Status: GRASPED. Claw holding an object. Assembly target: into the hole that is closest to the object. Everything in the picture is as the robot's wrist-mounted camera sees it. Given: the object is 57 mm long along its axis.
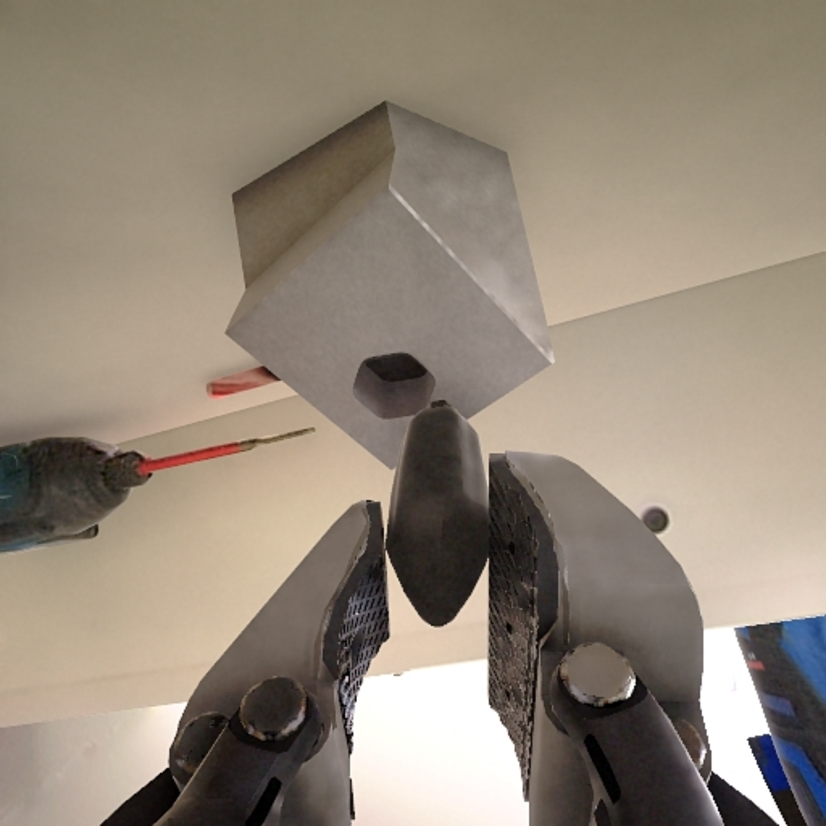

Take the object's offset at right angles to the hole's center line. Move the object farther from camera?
No

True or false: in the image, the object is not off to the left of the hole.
True

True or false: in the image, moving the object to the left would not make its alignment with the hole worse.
True
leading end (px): (440, 409)
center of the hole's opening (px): (393, 386)
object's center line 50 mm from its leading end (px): (438, 586)
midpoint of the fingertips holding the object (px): (436, 508)
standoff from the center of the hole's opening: 4.3 mm
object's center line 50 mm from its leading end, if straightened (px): (436, 589)
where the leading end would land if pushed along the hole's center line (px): (440, 398)
